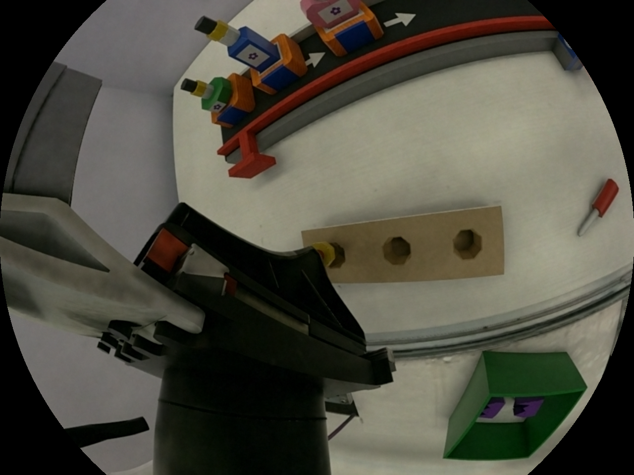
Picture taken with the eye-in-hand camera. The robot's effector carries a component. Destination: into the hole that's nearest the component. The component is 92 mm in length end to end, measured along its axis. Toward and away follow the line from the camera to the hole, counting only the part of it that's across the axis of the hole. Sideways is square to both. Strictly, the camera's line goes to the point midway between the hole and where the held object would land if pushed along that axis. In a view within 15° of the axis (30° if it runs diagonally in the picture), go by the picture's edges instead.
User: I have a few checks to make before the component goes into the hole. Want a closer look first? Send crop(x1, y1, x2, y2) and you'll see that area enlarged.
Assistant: crop(290, 200, 390, 300)
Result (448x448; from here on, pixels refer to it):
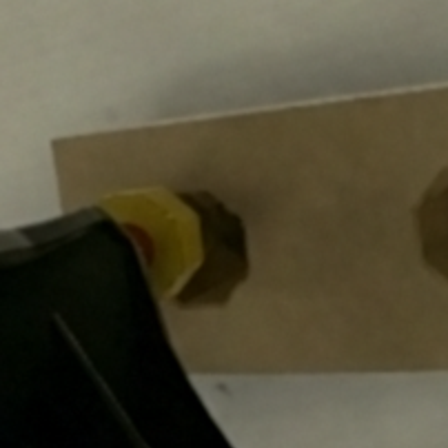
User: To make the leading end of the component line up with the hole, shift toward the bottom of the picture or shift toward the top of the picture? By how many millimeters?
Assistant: 5 mm down
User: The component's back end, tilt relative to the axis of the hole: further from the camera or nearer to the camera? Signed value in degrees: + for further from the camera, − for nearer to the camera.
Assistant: -10
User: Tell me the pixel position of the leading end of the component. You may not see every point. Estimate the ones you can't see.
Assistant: (176, 231)
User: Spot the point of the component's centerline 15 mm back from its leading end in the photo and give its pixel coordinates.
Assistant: (153, 240)
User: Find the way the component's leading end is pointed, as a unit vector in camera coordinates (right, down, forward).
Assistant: [0.35, -0.07, 0.93]
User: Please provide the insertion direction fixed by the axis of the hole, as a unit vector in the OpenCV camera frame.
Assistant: [0.51, -0.13, 0.85]
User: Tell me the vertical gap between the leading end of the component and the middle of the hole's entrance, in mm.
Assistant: 4
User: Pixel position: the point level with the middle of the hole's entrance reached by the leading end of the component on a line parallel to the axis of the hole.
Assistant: (184, 227)
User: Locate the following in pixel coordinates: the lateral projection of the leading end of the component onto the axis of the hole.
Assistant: (185, 254)
